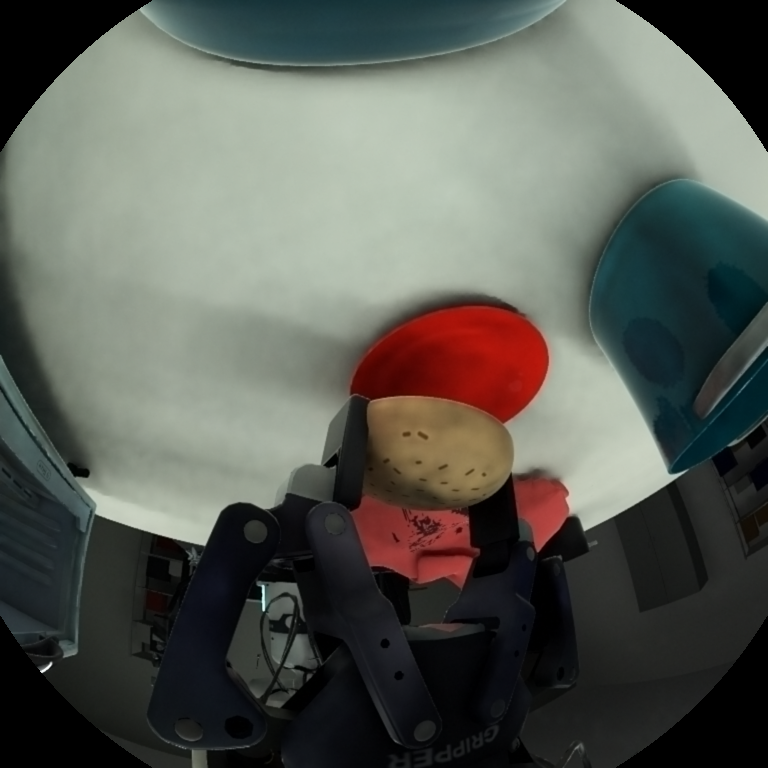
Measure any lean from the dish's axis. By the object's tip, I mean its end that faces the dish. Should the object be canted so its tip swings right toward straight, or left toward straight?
Left
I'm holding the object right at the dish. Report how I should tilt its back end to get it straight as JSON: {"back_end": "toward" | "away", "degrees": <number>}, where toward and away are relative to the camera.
{"back_end": "toward", "degrees": 2}
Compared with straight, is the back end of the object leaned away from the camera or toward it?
Away from the camera
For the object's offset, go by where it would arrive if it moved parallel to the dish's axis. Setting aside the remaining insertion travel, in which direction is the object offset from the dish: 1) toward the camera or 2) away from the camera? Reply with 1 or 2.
1
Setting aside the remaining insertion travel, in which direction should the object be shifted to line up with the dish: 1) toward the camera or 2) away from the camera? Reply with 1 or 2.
2
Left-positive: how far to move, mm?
-17.4 mm
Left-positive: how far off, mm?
17.4 mm
